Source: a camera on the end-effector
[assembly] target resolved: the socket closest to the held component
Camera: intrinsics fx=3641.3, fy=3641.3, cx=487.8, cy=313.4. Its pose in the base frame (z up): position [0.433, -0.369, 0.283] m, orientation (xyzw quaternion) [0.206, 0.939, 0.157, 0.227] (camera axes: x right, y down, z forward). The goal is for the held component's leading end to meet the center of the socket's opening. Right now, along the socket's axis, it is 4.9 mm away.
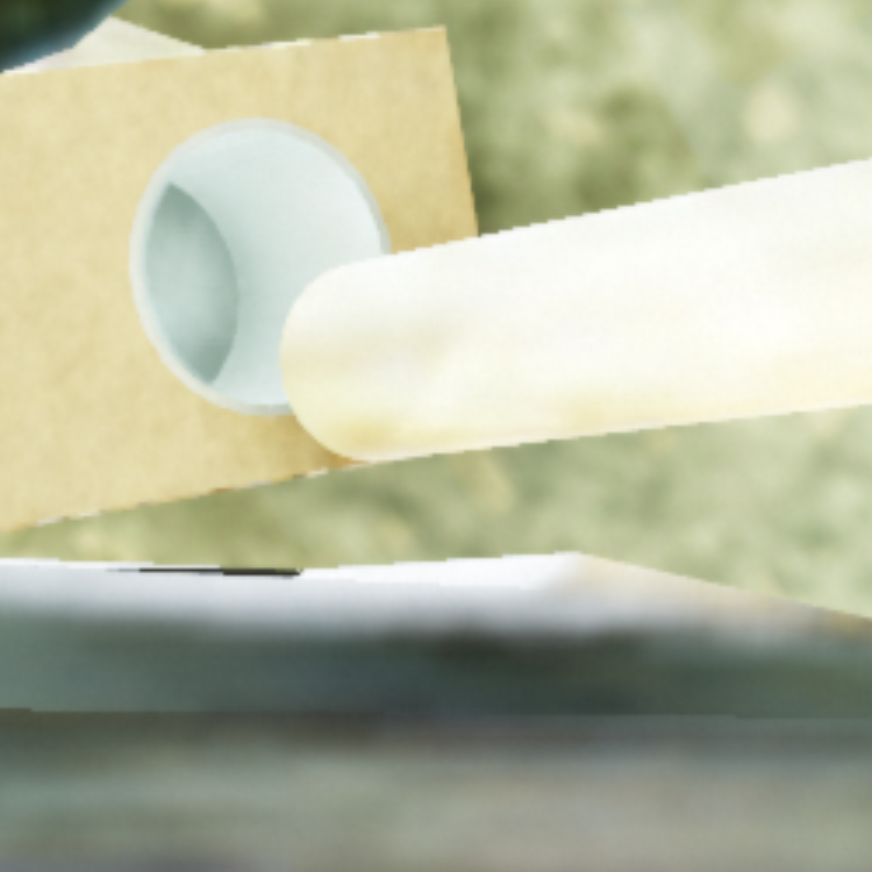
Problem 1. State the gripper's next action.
Shift the held component 7.5 mm up in the image and 2.7 mm towards the camera. Then slide it straight in.

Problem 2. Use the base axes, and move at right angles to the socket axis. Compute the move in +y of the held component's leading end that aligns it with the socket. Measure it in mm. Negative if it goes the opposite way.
-7.9

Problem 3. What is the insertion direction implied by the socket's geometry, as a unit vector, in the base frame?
[0.88, 0.00, -0.47]

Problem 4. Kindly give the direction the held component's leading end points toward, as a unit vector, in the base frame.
[0.87, 0.01, -0.49]

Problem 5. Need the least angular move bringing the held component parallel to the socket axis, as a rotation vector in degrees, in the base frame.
[0, -1, -1]
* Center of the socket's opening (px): [264, 267]
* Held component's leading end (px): [356, 363]
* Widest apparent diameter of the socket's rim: 276 px
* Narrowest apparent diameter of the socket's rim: 241 px
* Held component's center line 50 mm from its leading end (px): [808, 288]
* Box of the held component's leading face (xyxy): [269, 266, 440, 461]
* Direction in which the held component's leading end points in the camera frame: [-0.52, 0.09, 0.85]
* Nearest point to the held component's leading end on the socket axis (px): [301, 259]
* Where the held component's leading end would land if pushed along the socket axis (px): [318, 369]
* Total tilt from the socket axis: 1°
